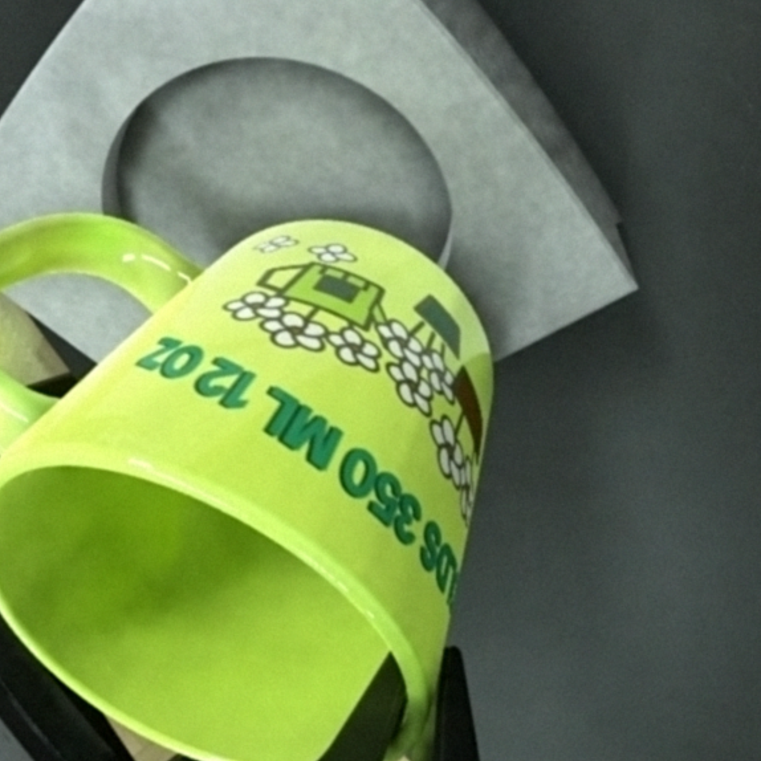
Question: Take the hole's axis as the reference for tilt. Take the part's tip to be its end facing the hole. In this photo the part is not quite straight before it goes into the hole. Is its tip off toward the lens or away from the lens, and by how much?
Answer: Away from the lens, 10°
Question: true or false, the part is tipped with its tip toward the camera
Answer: false
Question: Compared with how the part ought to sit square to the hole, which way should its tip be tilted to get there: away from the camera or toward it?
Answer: Toward it
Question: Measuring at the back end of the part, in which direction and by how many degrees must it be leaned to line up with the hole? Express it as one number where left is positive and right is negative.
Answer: -12°
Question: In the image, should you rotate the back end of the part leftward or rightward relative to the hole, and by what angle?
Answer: Rightward, 12°
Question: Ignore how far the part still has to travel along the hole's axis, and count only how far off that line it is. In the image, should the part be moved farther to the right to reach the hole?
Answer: No
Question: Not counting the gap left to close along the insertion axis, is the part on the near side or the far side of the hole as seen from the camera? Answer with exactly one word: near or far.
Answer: far
